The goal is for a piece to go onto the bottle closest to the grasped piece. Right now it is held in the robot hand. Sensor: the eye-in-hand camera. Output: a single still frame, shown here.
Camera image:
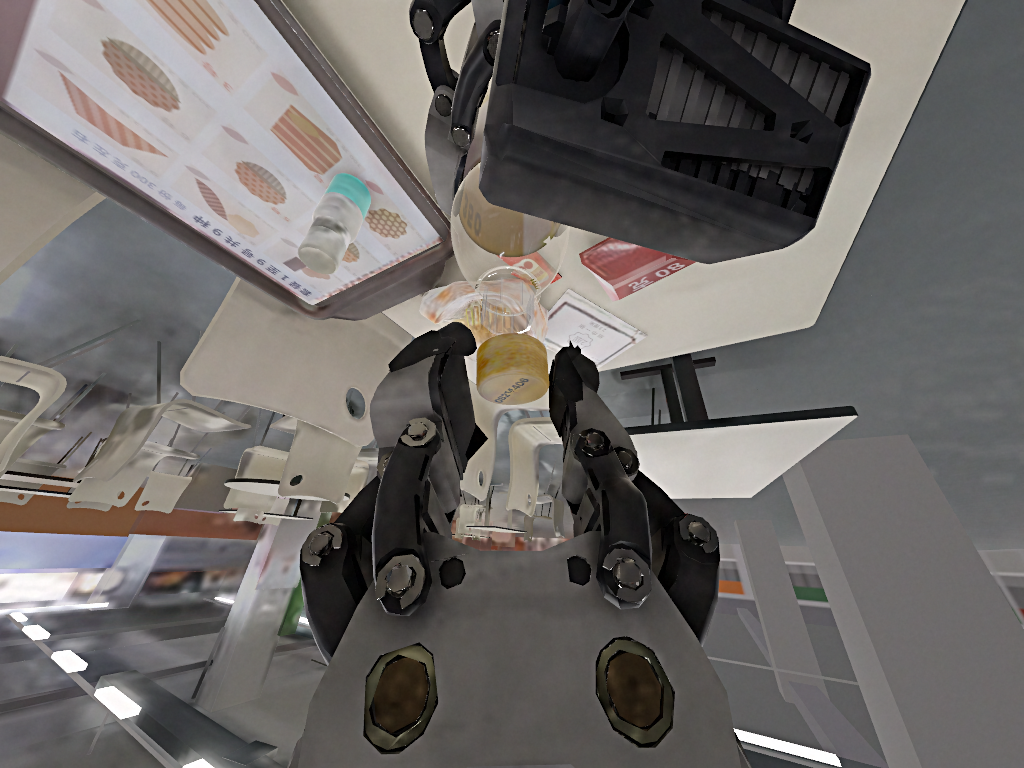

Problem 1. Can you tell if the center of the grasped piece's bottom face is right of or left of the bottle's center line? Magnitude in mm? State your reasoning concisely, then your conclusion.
Leading end at (511,354), bottle at (507,320)
Gap along the axis ≈ 16.0 mm
Pushed straight on, it lands at (512,324)
Its miss has a component of 5.9 px right
Scale that way ≈ 2.28 px/mm
Offset = 5.9 / 2.28 = 2.6 mm
=> right, 2.6 mm

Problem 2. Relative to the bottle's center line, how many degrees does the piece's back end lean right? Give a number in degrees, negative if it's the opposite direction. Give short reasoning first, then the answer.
Leading end at (511,354)
10 mm back along its center line: (512,375)
If it were straight, that would be at (510,375)
The difference has a component of 1.5 px right
At about 2.49 px/mm, that's 1.5 / 2.49 = 0.6 mm
Its back end leans asin(0.6 / 10) = 3° that way, so its leading end points left
=> 3

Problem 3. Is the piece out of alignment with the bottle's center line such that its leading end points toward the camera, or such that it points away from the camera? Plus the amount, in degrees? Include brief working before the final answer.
Leading end at (511,354)
10 mm back along its center line: (512,375)
If it were straight, that would be at (510,375)
The difference has a component of 0.2 px toward the camera
At about 1.27 px/mm, that's 0.2 / 1.27 = 0.2 mm
Its back end leans asin(0.2 / 10) = 1° that way, so its leading end points away from the camera
=> away, 1 degree

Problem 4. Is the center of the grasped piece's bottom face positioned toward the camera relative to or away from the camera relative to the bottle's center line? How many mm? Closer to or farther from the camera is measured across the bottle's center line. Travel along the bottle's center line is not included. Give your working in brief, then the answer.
Leading end at (511,354), bottle at (507,320)
Gap along the axis ≈ 16.0 mm
Pushed straight on, it lands at (512,324)
Its miss has a component of 4.3 px away from the camera
Scale that way ≈ 1.51 px/mm
Offset = 4.3 / 1.51 = 2.8 mm
=> away, 2.8 mm
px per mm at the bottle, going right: 2.3
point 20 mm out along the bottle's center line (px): (505,358)
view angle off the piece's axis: 55 degrees
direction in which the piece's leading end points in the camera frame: [-0.03, -0.87, 0.49]
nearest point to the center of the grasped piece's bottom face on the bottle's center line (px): (505,350)
